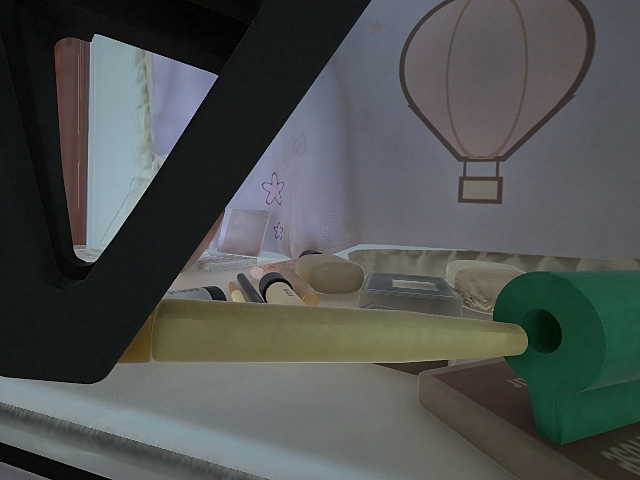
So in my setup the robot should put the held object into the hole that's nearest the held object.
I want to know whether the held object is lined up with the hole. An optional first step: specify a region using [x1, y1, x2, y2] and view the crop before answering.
[400, 220, 630, 450]
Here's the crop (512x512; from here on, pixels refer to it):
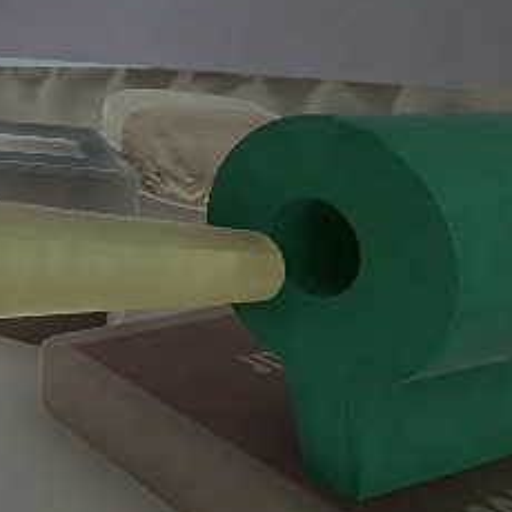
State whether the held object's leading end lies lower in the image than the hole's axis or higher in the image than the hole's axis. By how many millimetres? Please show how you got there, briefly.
Leading end at (263, 265), hole at (313, 246)
Gap along the axis ≈ 6.0 mm
Pushed straight in, it lands at (302, 260)
Its miss has a component of 13.1 px down in the image
Scale that way ≈ 9.68 px/mm
Offset = 13.1 / 9.68 = 1.4 mm
So: lower, 1.4 mm
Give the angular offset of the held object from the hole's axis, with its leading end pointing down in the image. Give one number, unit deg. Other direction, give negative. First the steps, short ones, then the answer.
Leading end at (263, 265)
20 mm back along its center line: (108, 262)
If it were straight, that would be at (119, 282)
The difference has a component of 21.2 px up in the image
At about 10.62 px/mm, that's 21.2 / 10.62 = 2.0 mm
Its back end leans asin(2.0 / 20) = 6° that way, so its leading end points down in the image
So: +6
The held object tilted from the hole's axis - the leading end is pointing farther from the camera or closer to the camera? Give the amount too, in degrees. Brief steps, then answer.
If it were straight, the held object would be seen about 40° from end-on
It's seen about 43° from end-on
Its back end leans 43 - 40 = 3° farther from the camera, so its leading end points closer to the camera
So: closer, 3 degrees
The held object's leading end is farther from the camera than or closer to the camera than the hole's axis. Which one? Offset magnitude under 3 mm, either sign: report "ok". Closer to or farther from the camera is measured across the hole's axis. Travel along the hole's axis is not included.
ok
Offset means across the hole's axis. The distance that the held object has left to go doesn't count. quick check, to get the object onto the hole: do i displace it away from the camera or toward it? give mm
toward the camera, 1.9 mm
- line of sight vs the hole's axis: 37 degrees
